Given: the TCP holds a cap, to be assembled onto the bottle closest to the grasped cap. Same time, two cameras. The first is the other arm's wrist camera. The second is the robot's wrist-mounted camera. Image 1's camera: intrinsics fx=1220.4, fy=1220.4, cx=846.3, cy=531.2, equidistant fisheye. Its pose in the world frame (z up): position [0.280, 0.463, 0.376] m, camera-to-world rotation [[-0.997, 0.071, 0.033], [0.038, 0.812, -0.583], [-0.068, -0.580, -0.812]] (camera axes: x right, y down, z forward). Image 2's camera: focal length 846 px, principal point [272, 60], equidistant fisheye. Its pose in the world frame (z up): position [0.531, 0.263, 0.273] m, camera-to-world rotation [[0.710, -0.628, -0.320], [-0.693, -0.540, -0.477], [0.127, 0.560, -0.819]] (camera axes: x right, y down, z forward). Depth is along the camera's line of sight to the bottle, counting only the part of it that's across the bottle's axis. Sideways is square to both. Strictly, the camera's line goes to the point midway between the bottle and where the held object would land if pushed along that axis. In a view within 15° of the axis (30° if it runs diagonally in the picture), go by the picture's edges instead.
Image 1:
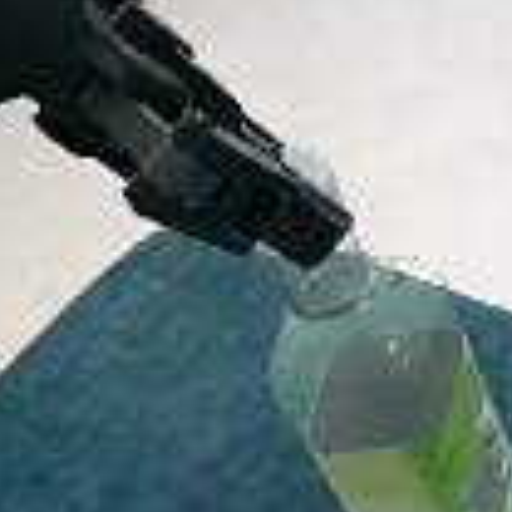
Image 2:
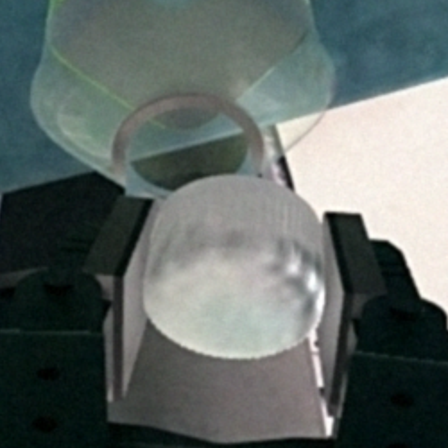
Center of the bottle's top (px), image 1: [332, 282]
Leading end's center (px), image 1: [296, 218]
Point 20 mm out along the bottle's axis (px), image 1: [310, 236]
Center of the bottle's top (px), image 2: [188, 157]
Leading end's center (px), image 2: [238, 236]
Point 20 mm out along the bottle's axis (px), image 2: [193, 225]
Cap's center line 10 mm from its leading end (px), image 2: [234, 276]
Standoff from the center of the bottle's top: 23.5 mm
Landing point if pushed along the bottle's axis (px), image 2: [227, 156]
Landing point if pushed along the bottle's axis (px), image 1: [322, 272]
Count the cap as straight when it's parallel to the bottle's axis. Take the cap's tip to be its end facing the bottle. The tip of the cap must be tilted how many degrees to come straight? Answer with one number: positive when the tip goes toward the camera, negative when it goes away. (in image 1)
+9°
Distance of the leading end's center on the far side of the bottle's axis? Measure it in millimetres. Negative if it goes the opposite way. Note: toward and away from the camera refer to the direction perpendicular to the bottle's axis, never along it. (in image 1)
7.9
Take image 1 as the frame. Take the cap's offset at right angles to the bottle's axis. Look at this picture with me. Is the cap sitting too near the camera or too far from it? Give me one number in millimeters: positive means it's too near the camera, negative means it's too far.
-7.9 mm
